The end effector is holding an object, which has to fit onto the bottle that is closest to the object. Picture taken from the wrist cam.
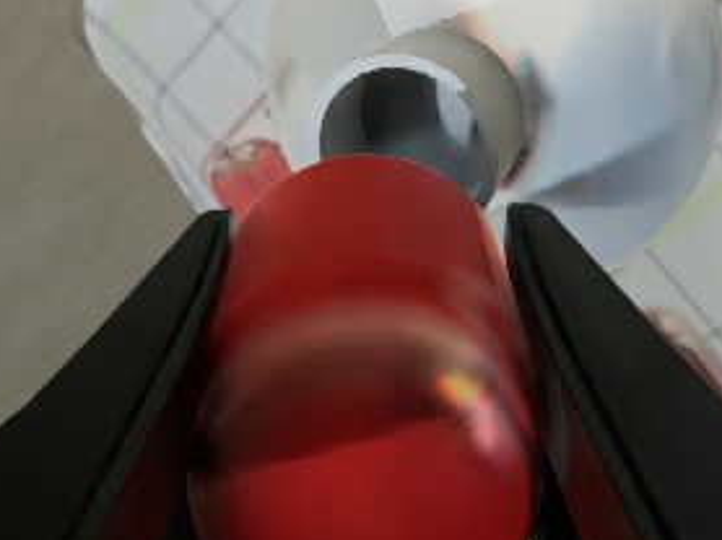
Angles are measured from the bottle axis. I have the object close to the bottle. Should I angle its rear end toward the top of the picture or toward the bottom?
Top
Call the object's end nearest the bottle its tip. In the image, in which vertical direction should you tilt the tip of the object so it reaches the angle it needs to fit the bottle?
Down
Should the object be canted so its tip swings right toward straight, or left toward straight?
Right
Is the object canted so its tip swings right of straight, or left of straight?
Left
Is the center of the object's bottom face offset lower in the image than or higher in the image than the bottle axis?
Lower
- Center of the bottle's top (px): (399, 151)
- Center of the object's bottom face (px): (366, 280)
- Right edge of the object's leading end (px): (505, 276)
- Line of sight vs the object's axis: 29°
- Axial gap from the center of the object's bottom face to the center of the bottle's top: 11.7 mm
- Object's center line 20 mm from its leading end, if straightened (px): (283, 387)
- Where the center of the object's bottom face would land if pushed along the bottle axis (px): (401, 235)
